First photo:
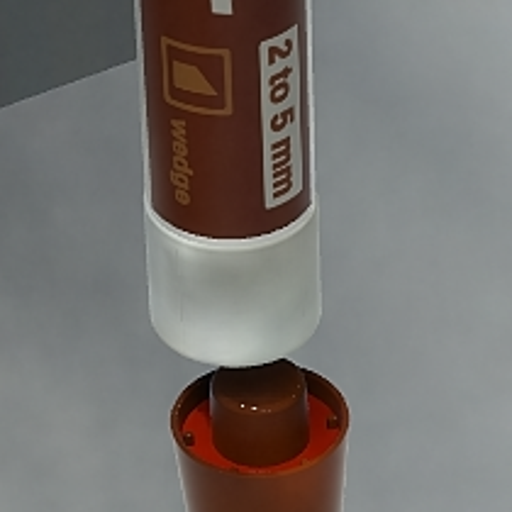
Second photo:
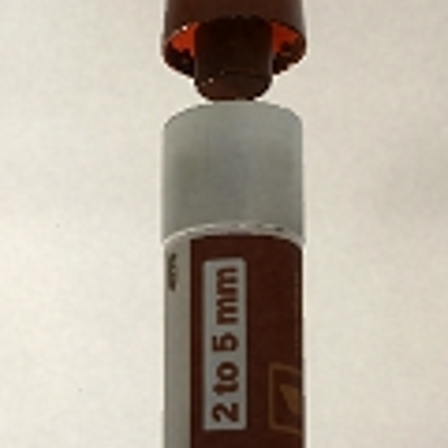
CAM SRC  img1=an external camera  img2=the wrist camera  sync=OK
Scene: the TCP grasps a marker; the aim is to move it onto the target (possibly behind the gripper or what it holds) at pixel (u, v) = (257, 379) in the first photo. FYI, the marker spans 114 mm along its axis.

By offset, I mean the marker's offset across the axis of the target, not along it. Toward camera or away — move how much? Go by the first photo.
3 mm toward the camera.
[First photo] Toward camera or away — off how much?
3 mm away from the camera.
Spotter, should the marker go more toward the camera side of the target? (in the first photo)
Yes
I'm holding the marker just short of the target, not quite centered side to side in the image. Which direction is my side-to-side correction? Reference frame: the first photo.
Rightward.
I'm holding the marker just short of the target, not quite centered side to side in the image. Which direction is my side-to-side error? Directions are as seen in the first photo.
Leftward.
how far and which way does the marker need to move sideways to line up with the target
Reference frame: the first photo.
2 mm right
